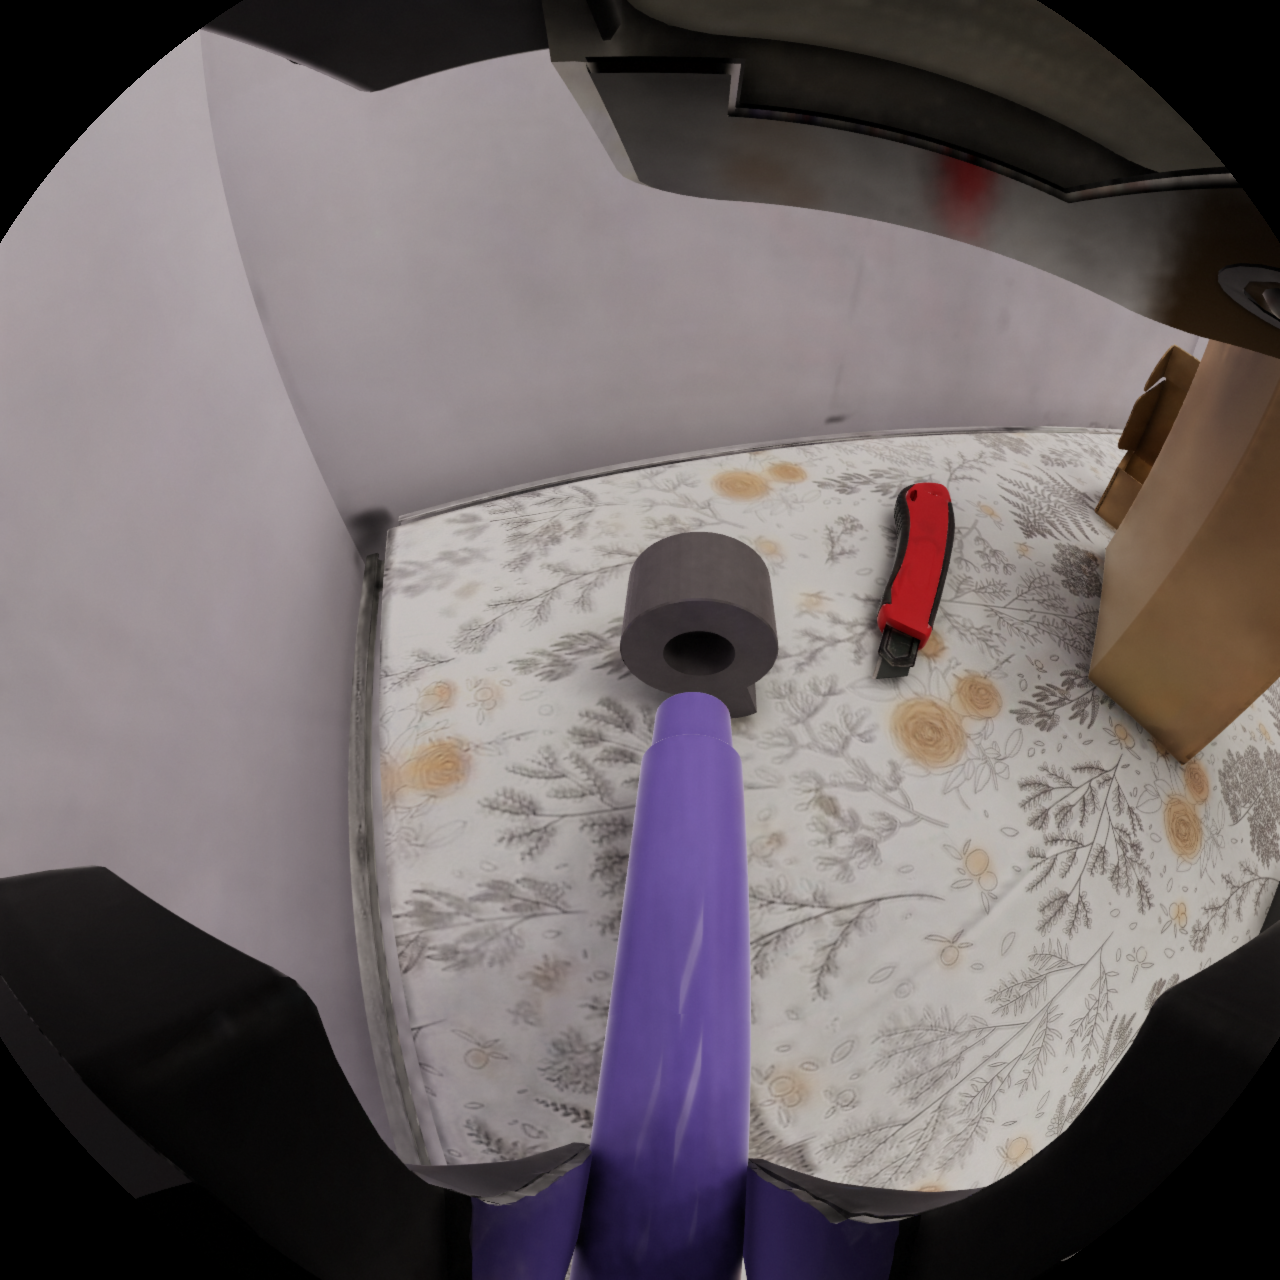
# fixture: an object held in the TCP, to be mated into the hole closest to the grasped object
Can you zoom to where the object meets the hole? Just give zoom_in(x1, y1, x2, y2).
zoom_in(460, 590, 890, 1020)
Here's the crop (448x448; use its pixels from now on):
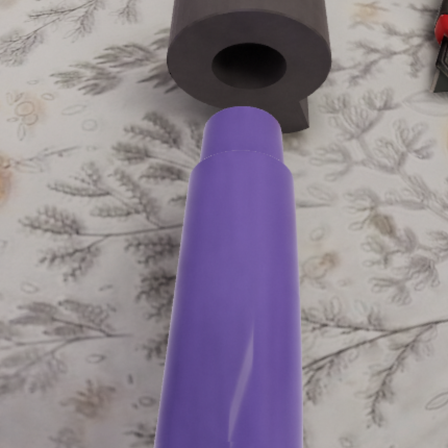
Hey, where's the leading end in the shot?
(242, 131)
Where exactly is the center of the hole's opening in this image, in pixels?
(249, 67)
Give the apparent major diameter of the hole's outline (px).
75
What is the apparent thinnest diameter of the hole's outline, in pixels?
46
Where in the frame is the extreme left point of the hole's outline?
(211, 66)
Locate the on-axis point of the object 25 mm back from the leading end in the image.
(240, 195)
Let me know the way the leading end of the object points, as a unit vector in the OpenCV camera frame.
[0.09, -0.64, 0.76]
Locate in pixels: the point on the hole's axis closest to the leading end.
(248, 135)
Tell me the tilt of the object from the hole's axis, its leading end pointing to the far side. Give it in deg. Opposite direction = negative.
11
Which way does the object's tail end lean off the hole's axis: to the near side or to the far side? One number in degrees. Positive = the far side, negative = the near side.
-11
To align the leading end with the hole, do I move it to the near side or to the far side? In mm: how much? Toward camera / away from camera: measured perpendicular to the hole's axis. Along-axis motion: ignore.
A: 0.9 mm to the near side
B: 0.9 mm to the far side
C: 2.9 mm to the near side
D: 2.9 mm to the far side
D
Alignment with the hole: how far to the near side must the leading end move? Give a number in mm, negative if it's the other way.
-2.9
